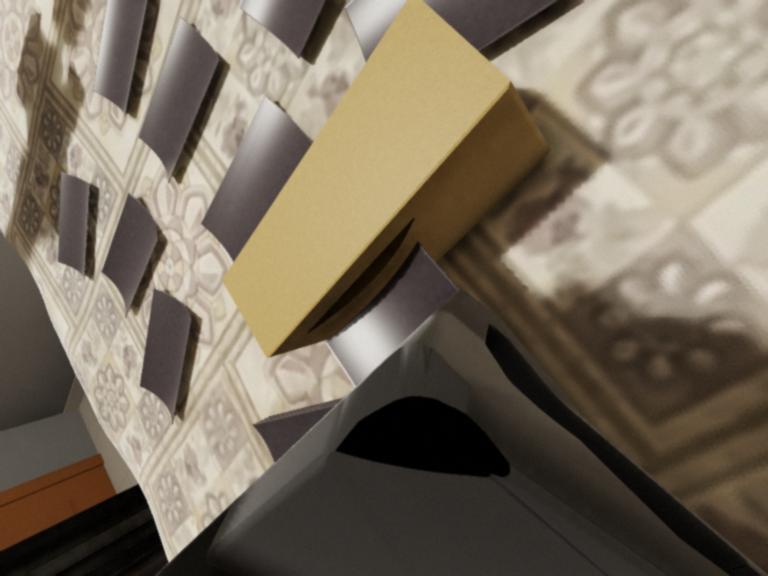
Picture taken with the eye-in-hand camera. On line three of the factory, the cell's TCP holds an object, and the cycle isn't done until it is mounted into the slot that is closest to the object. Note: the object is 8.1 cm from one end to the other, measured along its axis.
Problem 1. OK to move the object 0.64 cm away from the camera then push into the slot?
Not yet. That move goes the wrong way. Shift the object 0.64 cm toward the camera. Then push it straight in.
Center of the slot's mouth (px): (363, 281)
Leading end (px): (372, 295)
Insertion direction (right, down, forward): [-0.57, -0.77, 0.28]
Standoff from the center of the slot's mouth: 0.34 cm
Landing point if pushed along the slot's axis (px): (366, 287)
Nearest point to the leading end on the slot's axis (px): (369, 290)
